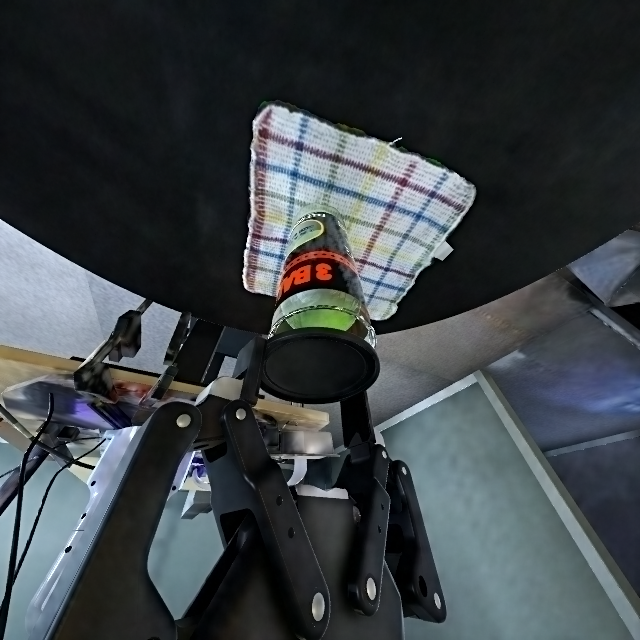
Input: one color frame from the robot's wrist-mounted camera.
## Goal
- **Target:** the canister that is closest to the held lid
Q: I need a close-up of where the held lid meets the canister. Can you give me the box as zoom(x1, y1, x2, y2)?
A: zoom(170, 190, 400, 420)
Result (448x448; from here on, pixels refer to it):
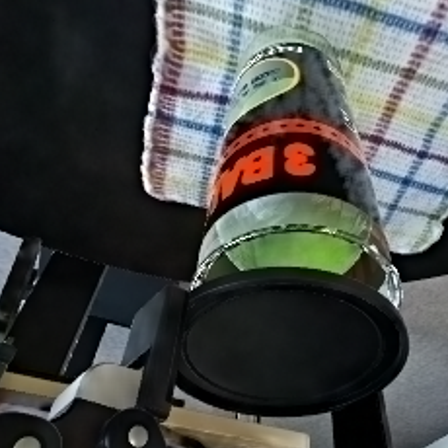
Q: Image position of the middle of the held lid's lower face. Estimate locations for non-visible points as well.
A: (283, 348)
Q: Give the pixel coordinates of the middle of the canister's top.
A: (295, 309)
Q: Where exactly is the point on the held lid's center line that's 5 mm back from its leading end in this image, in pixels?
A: (283, 362)
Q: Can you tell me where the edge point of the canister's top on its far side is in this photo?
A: (295, 365)
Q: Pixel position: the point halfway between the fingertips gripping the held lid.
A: (276, 327)
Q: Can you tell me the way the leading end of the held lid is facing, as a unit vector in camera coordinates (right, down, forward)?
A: [-0.02, -0.70, 0.72]
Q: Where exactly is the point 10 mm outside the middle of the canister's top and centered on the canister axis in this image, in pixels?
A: (296, 332)
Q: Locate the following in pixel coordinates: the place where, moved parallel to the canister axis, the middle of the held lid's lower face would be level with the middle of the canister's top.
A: (283, 315)
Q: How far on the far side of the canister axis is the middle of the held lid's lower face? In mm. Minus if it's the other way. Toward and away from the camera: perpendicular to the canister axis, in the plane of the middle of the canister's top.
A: 3.3
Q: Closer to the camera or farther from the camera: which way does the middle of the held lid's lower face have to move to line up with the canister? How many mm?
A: 3.3 mm closer
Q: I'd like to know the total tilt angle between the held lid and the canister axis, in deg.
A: 0
